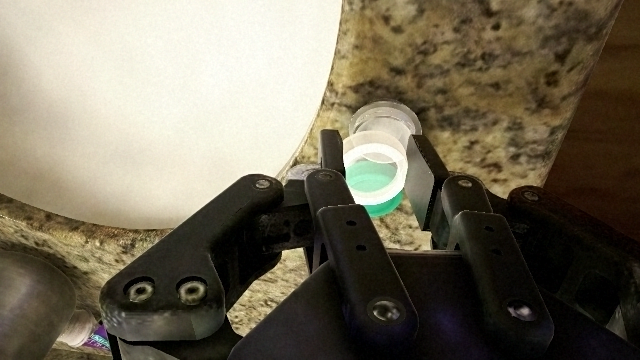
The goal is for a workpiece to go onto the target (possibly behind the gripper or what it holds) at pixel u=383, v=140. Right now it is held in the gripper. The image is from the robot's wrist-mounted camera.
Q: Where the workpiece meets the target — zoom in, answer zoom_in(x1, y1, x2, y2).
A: zoom_in(270, 90, 420, 240)
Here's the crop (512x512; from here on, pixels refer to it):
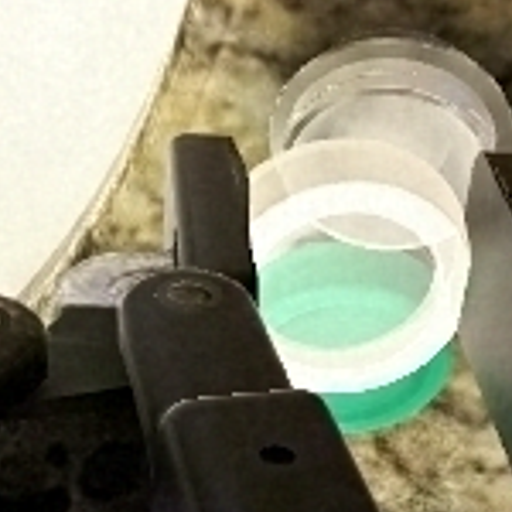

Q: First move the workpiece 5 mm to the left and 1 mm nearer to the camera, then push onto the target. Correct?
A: No. That move goes the wrong way. Tilt the workpiece's back end 11° to the left and 11° further from the camera, pivoting on its leading end. Move the workpiece 5 mm to the right and 1 mm nearer to the camera. Then push it straight on.
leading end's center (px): (335, 253)
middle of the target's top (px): (387, 173)
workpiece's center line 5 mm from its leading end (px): (341, 276)
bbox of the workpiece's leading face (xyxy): [205, 137, 466, 358]
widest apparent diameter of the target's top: 215 px
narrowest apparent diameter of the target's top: 163 px
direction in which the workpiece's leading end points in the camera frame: [-0.03, -0.57, 0.82]

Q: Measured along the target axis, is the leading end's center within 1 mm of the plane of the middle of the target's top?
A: no
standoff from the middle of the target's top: 14 mm
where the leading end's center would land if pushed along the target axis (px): (344, 177)
